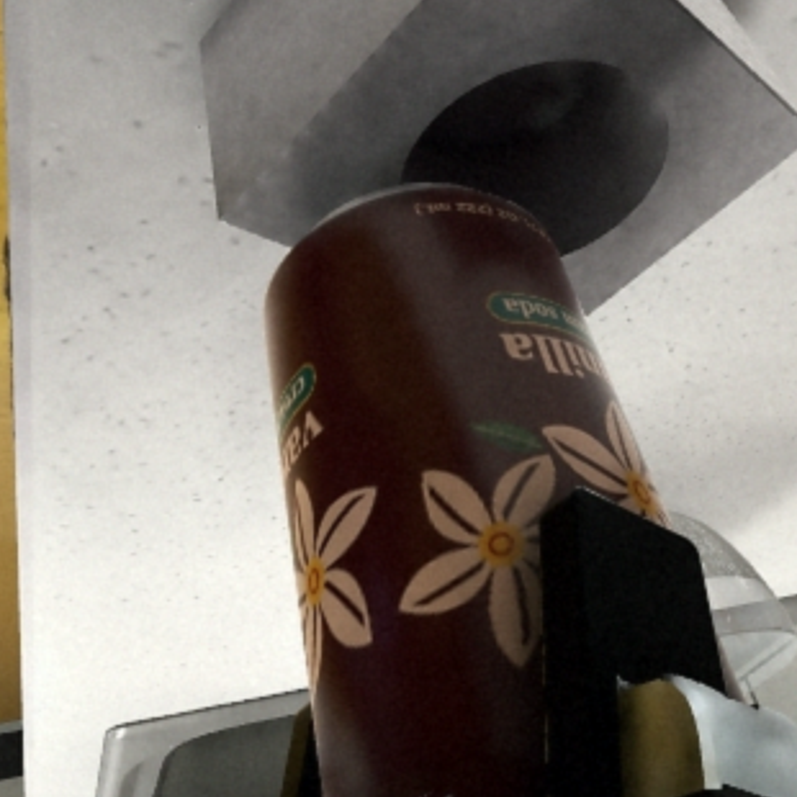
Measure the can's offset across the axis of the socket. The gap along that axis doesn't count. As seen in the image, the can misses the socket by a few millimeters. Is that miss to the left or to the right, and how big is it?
To the left, 31 mm
